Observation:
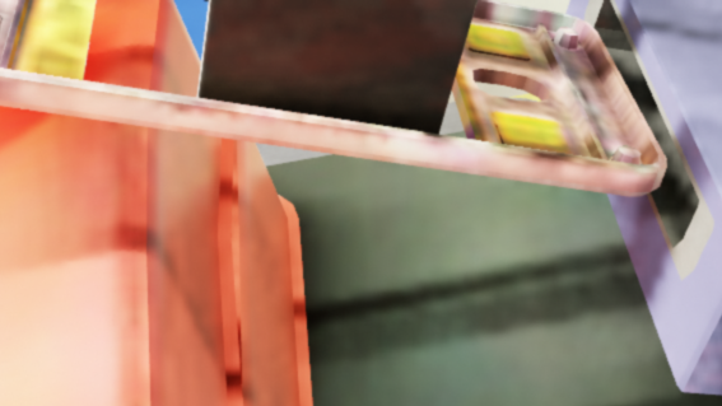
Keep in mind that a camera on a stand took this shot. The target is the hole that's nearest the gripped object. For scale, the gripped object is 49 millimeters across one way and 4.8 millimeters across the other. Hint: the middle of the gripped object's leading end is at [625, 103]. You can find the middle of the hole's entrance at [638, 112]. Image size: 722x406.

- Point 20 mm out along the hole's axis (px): [506, 93]
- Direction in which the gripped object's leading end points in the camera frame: [0.95, 0.12, 0.28]
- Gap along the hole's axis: 1.4 mm
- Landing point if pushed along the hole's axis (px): [634, 104]
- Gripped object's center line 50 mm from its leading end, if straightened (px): [281, 52]

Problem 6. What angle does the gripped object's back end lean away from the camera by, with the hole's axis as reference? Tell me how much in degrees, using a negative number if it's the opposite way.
+1

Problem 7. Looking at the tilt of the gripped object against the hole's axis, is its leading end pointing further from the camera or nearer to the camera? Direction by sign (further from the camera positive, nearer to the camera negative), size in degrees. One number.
-1

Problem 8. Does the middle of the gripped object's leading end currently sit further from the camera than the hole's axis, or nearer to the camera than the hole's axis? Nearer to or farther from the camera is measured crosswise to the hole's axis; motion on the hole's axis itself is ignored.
Further

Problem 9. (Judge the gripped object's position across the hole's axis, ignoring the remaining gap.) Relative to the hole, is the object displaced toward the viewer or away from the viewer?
Away from the viewer

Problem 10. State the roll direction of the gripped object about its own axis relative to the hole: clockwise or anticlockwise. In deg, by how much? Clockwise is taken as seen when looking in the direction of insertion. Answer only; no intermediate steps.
Anticlockwise, 6°

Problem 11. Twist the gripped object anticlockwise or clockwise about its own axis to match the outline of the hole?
Clockwise

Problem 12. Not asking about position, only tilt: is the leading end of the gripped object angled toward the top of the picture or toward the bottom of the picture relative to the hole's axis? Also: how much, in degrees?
Down, 1°

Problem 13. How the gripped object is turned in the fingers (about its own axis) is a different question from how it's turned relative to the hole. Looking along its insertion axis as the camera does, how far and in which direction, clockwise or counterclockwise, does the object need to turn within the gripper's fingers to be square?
It needs to turn 7° clockwise in the fingers.

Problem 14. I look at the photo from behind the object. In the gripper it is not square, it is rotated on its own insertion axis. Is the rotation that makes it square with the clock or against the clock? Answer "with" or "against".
with

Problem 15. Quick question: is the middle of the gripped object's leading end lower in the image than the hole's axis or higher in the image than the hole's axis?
Higher

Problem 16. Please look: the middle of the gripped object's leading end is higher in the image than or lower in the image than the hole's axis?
Higher
